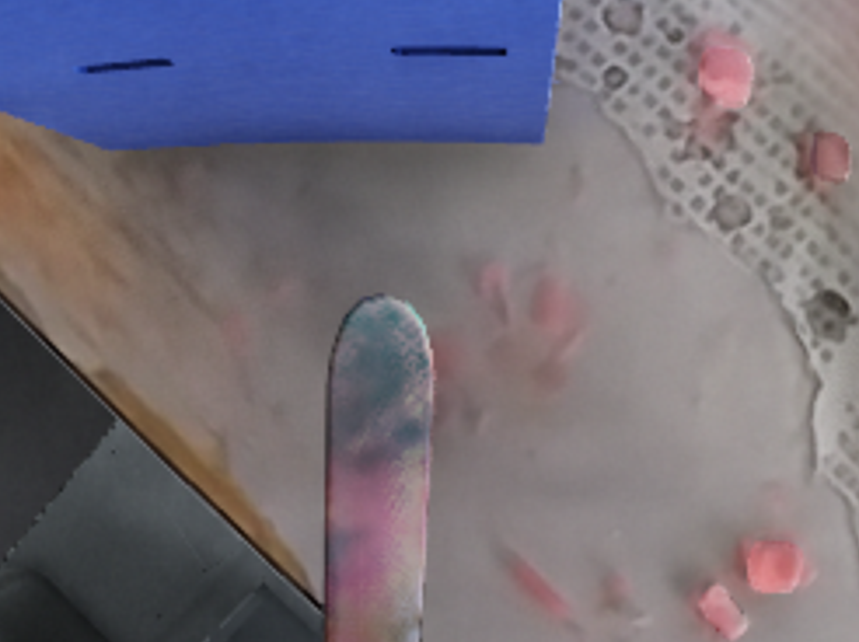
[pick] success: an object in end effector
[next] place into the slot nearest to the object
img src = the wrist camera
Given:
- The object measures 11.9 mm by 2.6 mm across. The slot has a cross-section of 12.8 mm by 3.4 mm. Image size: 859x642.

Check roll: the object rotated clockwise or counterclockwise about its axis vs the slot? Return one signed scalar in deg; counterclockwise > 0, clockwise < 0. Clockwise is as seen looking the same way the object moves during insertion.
-7
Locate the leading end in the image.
(383, 293)
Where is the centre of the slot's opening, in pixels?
(449, 51)
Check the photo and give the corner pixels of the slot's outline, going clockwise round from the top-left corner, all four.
(389, 47), (507, 47), (507, 56), (394, 55)
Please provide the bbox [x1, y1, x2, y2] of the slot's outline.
[389, 47, 507, 56]
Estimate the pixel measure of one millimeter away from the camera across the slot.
2.5
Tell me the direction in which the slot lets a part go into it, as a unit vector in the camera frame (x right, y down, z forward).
[0.02, -0.98, -0.17]
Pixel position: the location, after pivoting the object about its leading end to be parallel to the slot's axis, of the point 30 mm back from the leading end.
(374, 557)
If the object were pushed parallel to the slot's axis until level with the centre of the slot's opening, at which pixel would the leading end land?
(388, 52)
